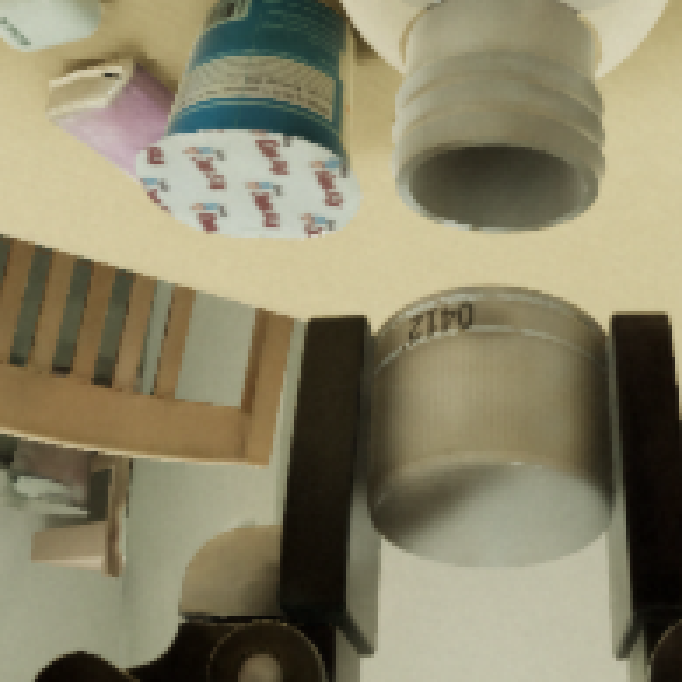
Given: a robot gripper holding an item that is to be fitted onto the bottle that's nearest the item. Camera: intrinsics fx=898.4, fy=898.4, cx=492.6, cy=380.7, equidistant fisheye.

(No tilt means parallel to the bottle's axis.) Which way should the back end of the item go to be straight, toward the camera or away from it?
Away from the camera, by 19°.

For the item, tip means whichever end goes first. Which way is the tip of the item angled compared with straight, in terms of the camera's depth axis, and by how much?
Away from the camera, 19°

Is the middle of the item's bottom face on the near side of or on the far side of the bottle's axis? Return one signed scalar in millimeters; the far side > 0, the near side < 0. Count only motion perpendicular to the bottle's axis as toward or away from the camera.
15.6

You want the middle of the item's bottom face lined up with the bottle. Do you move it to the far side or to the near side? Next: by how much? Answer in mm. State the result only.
Near side, 15.6 mm

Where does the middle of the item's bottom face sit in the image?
[491, 363]

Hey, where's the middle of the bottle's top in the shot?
[497, 190]

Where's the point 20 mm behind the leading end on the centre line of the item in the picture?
[490, 498]

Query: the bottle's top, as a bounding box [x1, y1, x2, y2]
[395, 137, 599, 233]

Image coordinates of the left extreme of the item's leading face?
[369, 362]

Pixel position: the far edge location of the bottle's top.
[496, 233]

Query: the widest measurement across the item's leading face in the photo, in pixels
245 px

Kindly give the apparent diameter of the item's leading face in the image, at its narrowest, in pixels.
145 px

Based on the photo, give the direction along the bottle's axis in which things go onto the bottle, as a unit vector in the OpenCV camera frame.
[0.02, -0.96, 0.27]

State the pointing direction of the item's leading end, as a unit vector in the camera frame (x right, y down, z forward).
[0.00, -0.82, 0.57]

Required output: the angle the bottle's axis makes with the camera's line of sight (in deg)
62°

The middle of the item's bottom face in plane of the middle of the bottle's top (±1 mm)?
No

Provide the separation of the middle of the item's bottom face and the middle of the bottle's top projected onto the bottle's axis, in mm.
17.5 mm

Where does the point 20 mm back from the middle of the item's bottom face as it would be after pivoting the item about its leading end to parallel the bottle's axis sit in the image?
[487, 514]

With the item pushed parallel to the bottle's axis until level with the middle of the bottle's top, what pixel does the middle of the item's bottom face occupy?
[494, 242]

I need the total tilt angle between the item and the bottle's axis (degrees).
19°
